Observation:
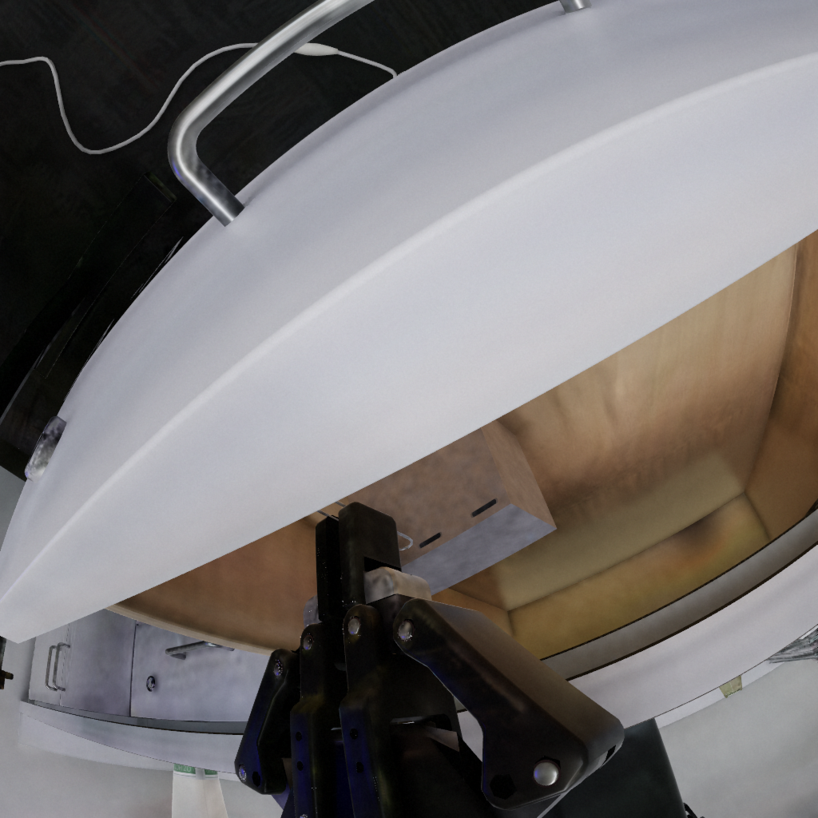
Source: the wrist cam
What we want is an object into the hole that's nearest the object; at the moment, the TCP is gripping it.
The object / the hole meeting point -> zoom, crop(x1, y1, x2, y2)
crop(380, 490, 480, 590)
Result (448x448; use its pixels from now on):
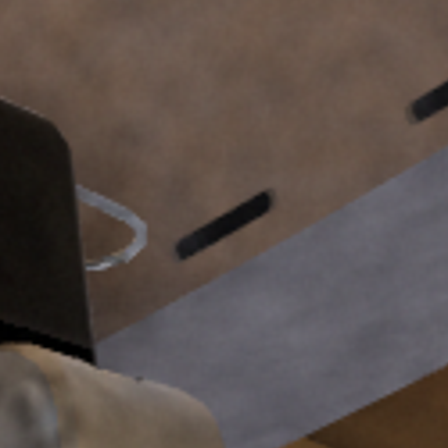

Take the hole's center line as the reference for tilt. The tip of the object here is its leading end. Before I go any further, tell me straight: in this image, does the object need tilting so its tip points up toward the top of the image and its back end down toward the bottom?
Yes

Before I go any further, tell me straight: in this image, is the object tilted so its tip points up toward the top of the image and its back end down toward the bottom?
No

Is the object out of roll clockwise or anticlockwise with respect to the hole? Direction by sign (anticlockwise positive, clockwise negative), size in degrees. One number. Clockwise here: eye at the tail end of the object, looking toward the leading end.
0
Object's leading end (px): [129, 257]
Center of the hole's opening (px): [223, 226]
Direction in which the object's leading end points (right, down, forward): [0.68, 0.52, 0.52]
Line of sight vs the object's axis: 48 degrees
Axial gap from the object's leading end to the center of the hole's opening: 9.9 mm
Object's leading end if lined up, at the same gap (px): [151, 201]
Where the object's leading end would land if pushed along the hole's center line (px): [201, 280]
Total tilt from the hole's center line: 6 degrees
